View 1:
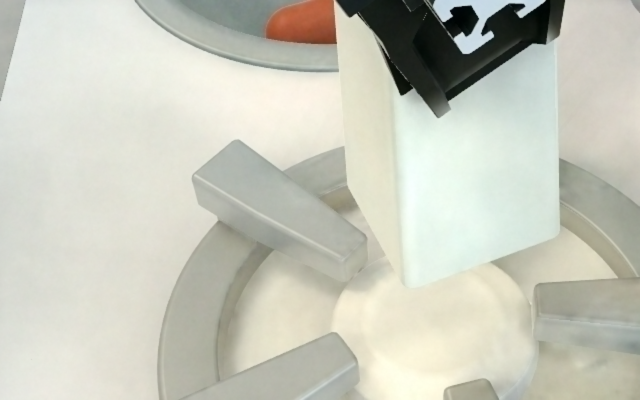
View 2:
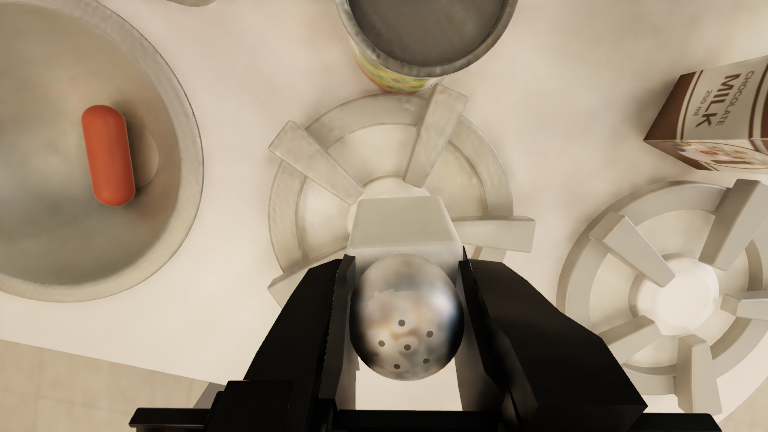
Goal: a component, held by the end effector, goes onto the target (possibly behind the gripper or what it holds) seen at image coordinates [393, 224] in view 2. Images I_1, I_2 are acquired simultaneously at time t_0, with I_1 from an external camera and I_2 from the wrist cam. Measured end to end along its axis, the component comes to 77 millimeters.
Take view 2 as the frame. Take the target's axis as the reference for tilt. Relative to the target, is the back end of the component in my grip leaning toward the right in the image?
No
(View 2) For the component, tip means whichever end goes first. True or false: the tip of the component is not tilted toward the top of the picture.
False
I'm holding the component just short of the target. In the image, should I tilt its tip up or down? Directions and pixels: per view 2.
Down
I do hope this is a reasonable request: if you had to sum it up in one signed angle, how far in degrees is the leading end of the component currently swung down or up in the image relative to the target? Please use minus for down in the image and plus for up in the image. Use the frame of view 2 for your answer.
+2°
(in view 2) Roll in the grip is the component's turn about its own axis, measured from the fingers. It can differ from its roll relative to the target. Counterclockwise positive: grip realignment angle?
-2°
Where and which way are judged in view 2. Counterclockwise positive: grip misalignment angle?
+2°
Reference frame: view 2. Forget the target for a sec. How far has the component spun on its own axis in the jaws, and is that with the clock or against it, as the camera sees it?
2 degrees against the clock
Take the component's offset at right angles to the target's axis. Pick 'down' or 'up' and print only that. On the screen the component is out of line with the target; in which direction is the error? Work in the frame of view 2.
up
